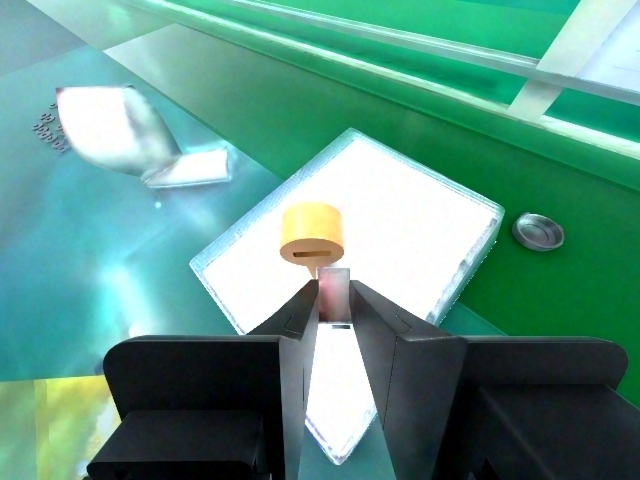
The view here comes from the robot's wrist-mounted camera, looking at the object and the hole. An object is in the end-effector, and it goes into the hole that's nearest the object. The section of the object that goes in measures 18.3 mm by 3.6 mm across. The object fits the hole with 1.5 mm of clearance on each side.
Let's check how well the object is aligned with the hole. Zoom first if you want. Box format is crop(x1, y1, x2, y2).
crop(250, 190, 400, 340)
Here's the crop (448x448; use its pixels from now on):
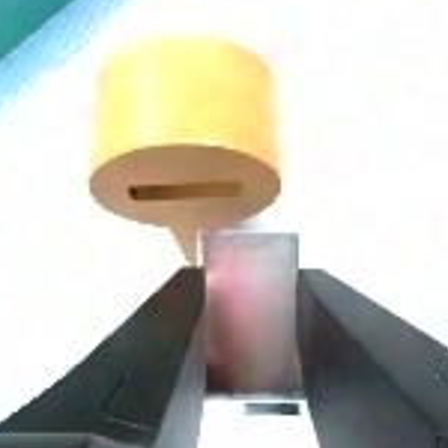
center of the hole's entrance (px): (185, 191)
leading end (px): (247, 233)
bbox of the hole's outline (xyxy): [128, 181, 243, 201]
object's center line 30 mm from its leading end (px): (251, 410)
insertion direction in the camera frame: [-0.01, -0.87, 0.49]
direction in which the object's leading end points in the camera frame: [0.00, -0.91, 0.41]
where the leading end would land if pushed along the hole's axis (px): (245, 196)
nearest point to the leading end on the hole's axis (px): (185, 228)
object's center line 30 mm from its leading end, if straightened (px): (255, 409)
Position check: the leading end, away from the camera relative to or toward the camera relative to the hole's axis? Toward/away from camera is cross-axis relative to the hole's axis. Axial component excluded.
away
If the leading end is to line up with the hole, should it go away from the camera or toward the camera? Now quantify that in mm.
toward, 2.9 mm
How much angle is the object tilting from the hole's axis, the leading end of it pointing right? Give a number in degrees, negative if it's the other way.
1
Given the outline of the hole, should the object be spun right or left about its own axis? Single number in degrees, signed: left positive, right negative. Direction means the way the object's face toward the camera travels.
5
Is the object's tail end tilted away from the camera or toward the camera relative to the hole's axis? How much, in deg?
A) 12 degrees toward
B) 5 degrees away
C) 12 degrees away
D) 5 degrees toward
B
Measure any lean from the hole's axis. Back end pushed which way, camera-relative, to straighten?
Toward the camera.
